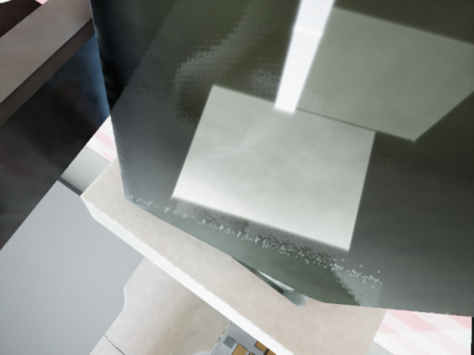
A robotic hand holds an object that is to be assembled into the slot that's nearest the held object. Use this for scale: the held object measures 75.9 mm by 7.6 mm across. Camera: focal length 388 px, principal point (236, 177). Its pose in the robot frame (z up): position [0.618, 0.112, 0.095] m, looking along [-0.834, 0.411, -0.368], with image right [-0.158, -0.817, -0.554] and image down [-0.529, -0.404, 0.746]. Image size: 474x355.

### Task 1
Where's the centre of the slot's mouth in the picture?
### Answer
(229, 241)
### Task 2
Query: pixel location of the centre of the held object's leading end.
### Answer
(228, 243)
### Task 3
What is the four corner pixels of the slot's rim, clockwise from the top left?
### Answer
(157, 172), (313, 289), (302, 310), (142, 190)
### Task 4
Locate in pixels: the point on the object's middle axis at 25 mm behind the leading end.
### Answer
(246, 234)
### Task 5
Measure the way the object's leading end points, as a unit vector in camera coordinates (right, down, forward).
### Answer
[-0.22, 0.26, 0.94]
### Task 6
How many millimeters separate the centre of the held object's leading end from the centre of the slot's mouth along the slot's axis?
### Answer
Unclear when looking along the axis: probably 16 to 33 mm. A look from the side would help.
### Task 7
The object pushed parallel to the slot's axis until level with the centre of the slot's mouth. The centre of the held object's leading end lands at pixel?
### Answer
(218, 249)
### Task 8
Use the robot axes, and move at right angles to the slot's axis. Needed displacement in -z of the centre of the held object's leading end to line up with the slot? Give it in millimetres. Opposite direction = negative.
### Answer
+5.2
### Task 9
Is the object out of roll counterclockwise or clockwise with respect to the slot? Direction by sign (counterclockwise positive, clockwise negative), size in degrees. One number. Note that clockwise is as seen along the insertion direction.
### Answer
+9
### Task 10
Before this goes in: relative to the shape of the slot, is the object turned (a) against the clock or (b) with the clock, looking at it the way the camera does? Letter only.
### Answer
a
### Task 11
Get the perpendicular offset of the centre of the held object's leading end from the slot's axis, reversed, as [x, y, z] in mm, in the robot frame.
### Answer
[-0.7, -1.4, -5.2]
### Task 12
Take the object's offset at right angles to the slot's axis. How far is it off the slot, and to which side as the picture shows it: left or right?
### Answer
4.3 mm to the left
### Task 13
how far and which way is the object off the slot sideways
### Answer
4.3 mm left
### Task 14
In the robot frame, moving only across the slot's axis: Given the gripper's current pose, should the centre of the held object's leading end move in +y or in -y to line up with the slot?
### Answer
-y
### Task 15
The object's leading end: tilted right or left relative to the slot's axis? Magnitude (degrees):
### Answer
right, 1°
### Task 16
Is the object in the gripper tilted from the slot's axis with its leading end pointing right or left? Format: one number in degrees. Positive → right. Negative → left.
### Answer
+1
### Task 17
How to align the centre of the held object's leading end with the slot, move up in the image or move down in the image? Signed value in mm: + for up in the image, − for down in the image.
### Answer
+3.4
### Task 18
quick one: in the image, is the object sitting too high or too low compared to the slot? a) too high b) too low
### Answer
b
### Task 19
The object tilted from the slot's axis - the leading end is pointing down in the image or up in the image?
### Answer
up
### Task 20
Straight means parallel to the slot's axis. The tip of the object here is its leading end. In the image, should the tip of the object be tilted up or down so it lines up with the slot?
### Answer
down
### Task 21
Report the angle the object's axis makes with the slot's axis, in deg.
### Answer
2°
